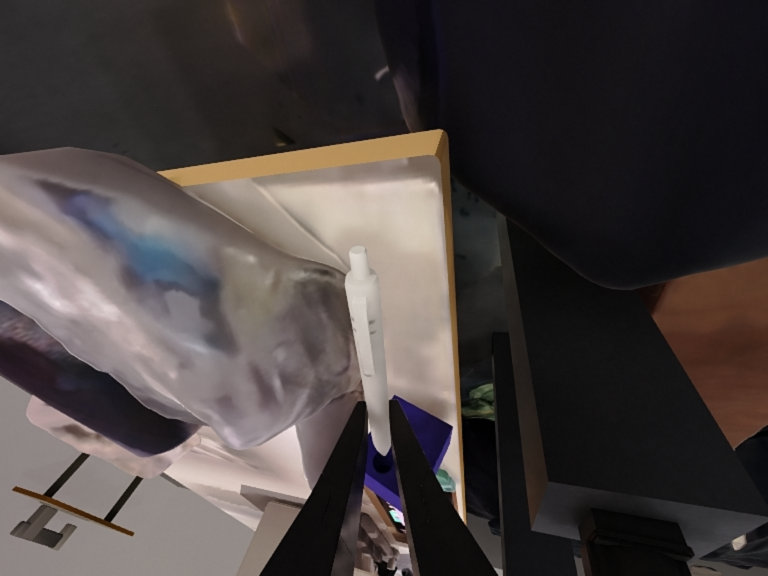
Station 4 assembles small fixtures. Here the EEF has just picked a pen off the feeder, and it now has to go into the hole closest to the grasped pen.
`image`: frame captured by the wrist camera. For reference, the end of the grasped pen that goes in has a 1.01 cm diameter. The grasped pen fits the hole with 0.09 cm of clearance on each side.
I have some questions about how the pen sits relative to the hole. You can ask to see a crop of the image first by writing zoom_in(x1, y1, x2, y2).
zoom_in(340, 410, 440, 510)
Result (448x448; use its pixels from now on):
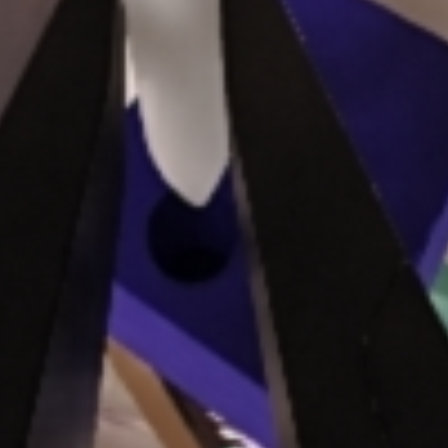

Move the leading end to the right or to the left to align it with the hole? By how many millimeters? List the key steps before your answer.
Leading end at (199, 204), hole at (191, 232)
Gap along the axis ≈ 8.3 mm
Pushed straight in, it lands at (202, 230)
Its miss has a component of 11.5 px to the right
Scale that way ≈ 7.61 px/mm
Offset = 11.5 / 7.61 = 1.5 mm
Final answer: 1.5 mm left

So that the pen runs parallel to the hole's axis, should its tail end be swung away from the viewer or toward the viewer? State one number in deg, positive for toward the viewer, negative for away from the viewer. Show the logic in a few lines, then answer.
If it were straight, the pen would be seen about 21° from end-on
It's seen about 20° from end-on
Its tail end leans 21 - 20 = 1° toward the viewer, so its leading end points away from the viewer
Final answer: -1

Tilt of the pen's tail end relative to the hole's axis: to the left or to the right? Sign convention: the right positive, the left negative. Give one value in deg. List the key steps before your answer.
Leading end at (199, 204)
50 mm back along its center line: (174, 16)
If it were straight, that would be at (171, 7)
The difference has a component of 1.1 px to the right
At about 9.63 px/mm, that's 1.1 / 9.63 = 0.1 mm
Its tail end leans asin(0.1 / 50) = 0° that way
Final answer: 0

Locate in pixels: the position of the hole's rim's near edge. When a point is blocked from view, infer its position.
(198, 283)

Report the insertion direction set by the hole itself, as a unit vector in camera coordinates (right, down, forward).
[0.06, 0.77, 0.64]

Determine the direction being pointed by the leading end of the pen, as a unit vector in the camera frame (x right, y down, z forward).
[0.05, 0.75, 0.66]
